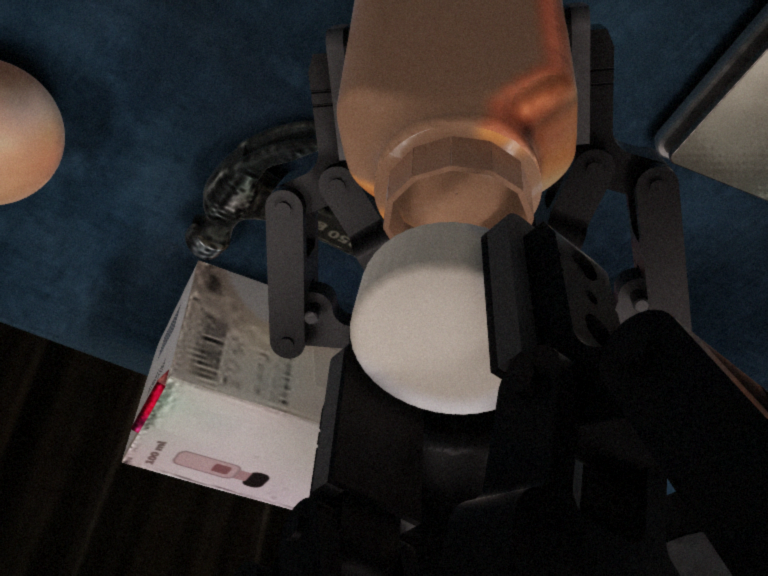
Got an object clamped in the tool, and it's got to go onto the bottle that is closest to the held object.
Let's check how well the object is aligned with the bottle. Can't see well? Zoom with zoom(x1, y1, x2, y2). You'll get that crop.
zoom(280, 50, 620, 390)
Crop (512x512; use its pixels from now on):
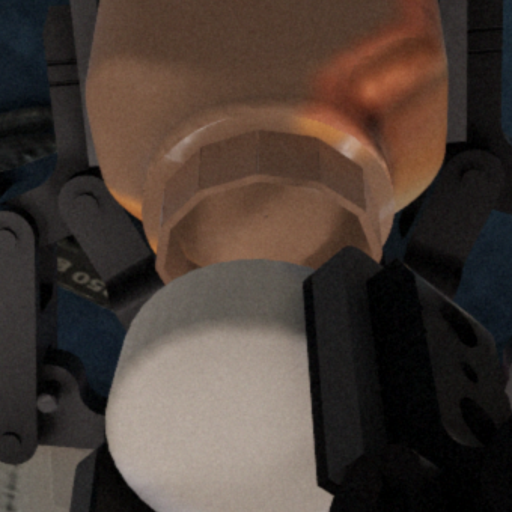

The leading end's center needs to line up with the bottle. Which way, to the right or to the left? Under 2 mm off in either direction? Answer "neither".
neither

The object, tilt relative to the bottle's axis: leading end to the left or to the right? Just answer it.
Right

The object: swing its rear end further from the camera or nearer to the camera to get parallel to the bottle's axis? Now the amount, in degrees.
Further, 10.7°

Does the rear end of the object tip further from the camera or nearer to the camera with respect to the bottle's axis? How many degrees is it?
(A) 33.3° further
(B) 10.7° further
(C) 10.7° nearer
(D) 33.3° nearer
C

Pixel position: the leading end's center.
(263, 376)

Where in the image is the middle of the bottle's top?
(267, 261)

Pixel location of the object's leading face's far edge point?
(261, 480)

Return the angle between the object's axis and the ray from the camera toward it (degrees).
39.2°

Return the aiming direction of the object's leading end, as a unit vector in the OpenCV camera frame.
[0.15, -0.61, 0.77]

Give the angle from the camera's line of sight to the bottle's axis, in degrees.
44.1°

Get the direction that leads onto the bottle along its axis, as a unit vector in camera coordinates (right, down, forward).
[0.06, -0.75, 0.66]

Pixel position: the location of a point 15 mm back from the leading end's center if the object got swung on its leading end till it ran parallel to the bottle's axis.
(262, 461)

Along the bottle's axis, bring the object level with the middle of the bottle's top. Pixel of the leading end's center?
(263, 259)
